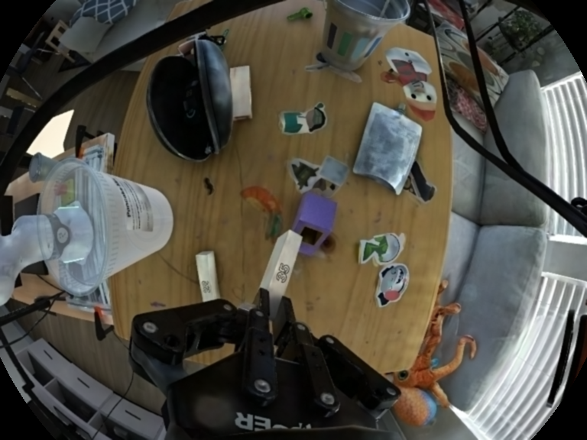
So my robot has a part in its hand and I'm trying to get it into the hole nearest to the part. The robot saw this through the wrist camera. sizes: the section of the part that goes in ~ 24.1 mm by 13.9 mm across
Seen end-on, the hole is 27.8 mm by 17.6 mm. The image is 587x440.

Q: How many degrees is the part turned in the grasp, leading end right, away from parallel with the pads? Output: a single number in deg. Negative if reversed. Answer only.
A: 0
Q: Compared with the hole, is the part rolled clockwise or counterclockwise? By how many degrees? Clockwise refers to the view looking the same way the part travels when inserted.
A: Clockwise, 16 degrees
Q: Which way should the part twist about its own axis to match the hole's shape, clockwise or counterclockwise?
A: Counterclockwise
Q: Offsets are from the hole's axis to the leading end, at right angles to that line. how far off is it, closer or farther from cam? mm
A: closer, 8 mm
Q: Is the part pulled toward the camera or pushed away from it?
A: pulled
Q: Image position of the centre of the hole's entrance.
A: (309, 236)
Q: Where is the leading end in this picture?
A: (289, 237)
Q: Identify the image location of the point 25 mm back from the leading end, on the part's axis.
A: (281, 262)
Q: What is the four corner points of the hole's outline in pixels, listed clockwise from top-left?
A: (304, 226), (323, 233), (313, 245), (297, 239)
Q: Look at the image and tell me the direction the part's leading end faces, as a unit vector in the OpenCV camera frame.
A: [0.28, -0.80, 0.53]
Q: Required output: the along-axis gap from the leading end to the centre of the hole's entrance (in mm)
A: 11 mm
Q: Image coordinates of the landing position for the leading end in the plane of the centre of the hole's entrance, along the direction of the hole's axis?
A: (293, 227)
